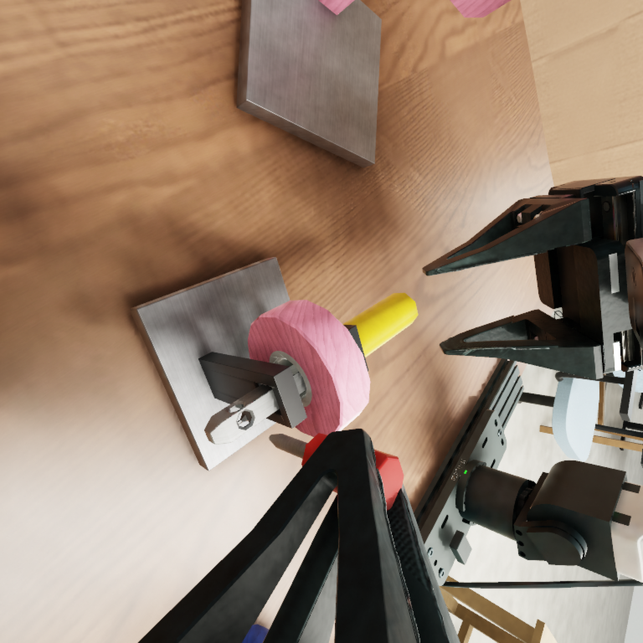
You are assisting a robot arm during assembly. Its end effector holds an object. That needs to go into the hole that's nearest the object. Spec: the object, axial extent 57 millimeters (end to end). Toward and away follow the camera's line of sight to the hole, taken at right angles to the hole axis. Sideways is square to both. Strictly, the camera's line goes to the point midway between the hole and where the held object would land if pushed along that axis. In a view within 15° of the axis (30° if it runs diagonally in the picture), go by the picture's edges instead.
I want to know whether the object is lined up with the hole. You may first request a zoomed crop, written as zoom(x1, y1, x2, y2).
zoom(180, 360, 330, 510)
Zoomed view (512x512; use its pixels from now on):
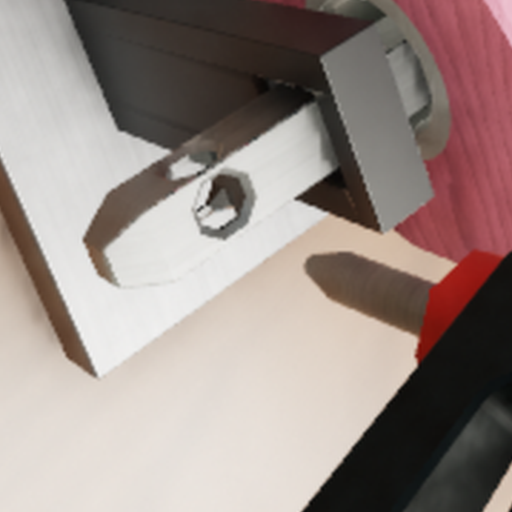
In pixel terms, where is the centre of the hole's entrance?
(224, 203)
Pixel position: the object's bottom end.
(311, 264)
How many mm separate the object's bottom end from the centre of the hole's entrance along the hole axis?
24.3 mm
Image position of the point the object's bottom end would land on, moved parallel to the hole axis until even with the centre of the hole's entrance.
(206, 216)
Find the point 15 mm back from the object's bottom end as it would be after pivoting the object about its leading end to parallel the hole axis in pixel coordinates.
(390, 300)
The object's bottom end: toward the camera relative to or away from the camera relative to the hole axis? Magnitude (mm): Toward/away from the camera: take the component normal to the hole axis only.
1.8 mm toward
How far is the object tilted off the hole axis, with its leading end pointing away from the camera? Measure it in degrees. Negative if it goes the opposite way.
-1
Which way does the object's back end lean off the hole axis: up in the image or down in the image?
Up
